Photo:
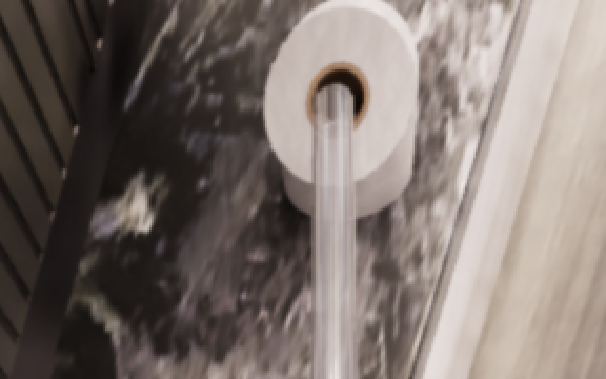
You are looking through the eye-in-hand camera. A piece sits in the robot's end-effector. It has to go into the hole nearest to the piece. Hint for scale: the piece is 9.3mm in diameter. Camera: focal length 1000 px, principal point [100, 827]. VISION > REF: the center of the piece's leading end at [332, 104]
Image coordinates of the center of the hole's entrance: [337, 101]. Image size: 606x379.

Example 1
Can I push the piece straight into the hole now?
No. Tilt the piece's back end 8° left and 22° up in the image, pivoting on its leading end. Then slide it straight in.

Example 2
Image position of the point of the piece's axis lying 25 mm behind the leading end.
[333, 175]

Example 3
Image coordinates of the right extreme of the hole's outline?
[363, 102]

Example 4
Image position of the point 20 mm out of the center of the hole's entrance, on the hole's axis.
[329, 118]

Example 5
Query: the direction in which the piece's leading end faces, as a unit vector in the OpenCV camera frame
[0.09, -0.92, 0.39]

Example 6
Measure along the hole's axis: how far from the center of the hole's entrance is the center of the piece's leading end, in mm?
Can't tell exactly from nearly end-on: roughly 0 to 15 mm. A side view would settle it.

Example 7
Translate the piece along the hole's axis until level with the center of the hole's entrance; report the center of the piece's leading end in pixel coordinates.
[335, 98]

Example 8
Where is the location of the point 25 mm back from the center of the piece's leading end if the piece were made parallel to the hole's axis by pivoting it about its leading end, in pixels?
[322, 126]
